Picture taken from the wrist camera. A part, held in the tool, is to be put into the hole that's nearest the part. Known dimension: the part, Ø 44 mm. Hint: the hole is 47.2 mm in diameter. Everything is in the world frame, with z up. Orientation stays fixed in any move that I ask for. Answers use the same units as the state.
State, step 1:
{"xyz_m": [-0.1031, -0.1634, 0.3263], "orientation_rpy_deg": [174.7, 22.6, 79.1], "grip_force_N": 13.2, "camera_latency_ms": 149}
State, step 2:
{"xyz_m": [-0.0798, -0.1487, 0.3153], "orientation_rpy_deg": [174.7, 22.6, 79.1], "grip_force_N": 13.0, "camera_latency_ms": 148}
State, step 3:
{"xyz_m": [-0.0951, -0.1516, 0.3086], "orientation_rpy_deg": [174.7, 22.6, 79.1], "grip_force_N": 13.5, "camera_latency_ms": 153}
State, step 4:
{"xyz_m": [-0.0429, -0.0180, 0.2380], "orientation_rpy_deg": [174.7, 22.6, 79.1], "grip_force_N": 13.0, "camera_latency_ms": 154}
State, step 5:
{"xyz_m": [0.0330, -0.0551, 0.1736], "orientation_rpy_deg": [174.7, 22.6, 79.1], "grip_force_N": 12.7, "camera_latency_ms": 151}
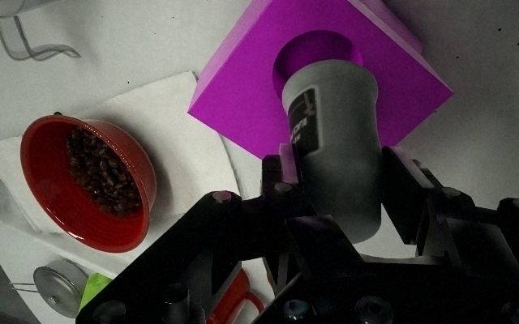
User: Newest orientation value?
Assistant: [174.7, 22.6, 79.1]
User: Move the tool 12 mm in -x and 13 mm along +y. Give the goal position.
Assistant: [0.0210, -0.0421, 0.1736]
